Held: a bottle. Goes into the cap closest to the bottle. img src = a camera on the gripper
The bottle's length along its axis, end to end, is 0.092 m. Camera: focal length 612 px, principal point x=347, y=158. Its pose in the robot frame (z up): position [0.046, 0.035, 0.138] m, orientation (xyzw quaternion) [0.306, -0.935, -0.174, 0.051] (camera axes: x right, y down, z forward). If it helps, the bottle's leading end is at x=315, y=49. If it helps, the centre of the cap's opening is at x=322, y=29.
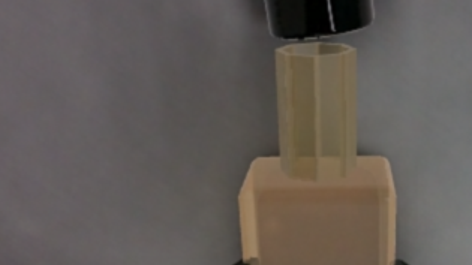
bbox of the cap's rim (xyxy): [279, 21, 366, 39]
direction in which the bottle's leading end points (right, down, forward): [-0.01, -0.94, -0.35]
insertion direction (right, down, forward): [-0.13, -0.93, -0.35]
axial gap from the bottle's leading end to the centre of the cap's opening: 3.7 mm
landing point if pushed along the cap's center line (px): x=313, y=31
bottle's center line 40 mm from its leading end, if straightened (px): x=340, y=221
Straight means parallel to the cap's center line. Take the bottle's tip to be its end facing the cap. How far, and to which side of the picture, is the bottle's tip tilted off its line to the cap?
7° to the right
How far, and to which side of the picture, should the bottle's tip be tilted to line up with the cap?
7° to the left
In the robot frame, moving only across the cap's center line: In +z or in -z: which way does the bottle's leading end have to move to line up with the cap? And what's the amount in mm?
-z, 0.4 mm
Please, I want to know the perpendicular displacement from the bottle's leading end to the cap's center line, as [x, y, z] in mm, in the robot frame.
[-1.4, -1.4, -0.4]
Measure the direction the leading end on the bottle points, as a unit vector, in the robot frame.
[0.59, -0.80, -0.01]
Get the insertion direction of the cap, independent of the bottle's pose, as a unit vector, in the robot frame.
[0.69, -0.73, 0.00]
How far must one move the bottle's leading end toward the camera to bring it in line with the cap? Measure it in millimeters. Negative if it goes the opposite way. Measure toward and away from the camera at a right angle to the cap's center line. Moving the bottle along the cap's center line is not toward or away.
-0.3
